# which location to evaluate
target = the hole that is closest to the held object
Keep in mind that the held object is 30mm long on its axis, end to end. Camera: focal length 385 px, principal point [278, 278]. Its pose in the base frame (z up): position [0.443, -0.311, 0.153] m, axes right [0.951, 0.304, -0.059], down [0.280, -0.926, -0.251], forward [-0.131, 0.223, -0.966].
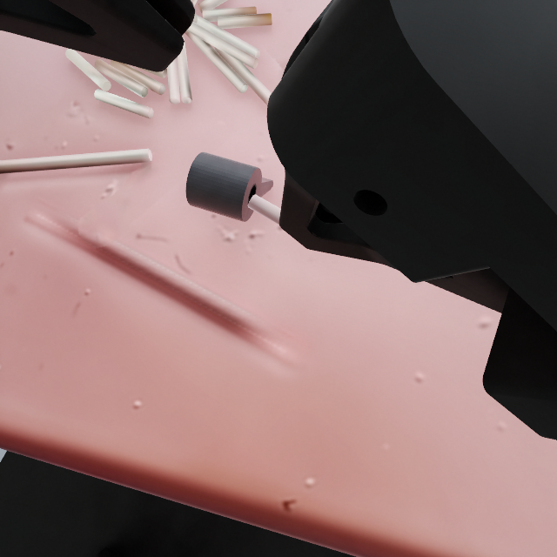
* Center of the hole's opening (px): [252, 195]
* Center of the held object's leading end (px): [250, 200]
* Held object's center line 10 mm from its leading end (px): [275, 214]
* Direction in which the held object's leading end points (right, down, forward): [-0.87, -0.49, 0.00]
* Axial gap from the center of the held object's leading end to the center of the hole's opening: 2 mm
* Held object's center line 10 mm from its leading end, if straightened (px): [278, 208]
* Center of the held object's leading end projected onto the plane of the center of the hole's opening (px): [245, 198]
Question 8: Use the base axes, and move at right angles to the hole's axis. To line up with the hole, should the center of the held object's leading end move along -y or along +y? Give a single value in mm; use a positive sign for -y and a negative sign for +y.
-5
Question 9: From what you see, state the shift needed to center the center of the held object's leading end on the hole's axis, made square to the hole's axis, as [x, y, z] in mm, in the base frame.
[0.1, 4.6, -6.2]
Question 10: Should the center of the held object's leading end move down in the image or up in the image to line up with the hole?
Up
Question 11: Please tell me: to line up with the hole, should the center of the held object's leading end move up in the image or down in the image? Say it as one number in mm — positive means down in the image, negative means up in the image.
-2
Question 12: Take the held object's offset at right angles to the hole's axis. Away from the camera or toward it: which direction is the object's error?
Toward the camera.
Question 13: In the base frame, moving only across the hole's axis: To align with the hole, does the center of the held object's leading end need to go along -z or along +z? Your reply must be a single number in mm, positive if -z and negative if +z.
6
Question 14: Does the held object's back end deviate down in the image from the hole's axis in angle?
Yes
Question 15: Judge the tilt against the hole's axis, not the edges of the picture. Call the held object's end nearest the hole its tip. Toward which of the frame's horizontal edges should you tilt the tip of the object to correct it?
Toward the bottom edge
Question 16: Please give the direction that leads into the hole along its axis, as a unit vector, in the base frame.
[-1.00, 0.03, 0.00]
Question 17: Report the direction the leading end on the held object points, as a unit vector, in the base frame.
[-0.97, 0.19, 0.18]
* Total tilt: 14.0 degrees
